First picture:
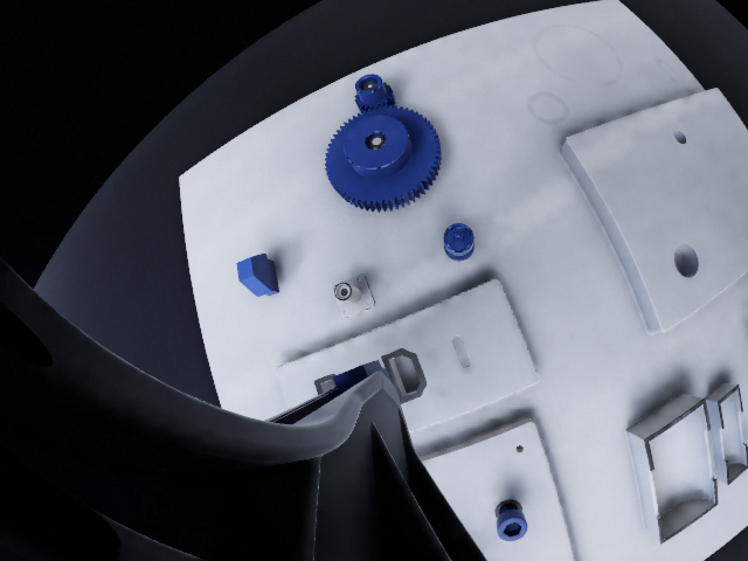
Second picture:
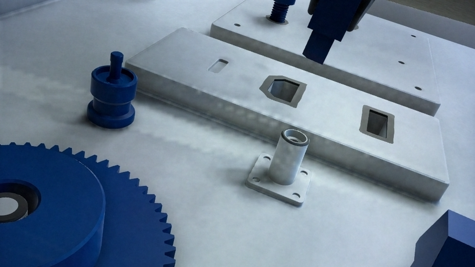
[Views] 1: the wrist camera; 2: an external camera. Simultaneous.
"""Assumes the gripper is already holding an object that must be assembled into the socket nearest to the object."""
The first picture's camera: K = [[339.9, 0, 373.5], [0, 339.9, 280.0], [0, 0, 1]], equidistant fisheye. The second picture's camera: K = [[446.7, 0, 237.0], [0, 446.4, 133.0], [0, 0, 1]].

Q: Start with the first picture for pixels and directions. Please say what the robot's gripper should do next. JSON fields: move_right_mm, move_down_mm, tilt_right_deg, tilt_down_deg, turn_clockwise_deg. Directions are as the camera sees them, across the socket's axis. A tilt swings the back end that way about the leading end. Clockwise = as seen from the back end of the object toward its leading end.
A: {"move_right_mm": 5.8, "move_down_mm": -3.1, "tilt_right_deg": 4, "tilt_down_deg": -3, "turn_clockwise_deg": 0}
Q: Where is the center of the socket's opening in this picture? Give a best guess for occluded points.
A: [404, 374]
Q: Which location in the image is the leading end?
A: [383, 386]
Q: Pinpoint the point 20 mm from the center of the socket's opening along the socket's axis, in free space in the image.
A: [396, 379]
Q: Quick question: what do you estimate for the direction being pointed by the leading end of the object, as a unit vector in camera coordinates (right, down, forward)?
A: [0.33, 0.12, 0.94]
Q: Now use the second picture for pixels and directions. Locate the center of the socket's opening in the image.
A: [283, 89]
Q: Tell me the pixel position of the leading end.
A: [314, 53]
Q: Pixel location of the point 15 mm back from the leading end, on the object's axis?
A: [332, 14]
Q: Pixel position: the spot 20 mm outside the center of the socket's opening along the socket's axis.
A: [299, 40]
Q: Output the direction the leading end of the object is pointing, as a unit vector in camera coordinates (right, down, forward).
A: [-0.32, 0.79, 0.52]
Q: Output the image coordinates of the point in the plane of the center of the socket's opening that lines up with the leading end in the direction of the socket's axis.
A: [300, 94]
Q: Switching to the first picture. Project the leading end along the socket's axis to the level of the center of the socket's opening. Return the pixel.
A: [392, 381]
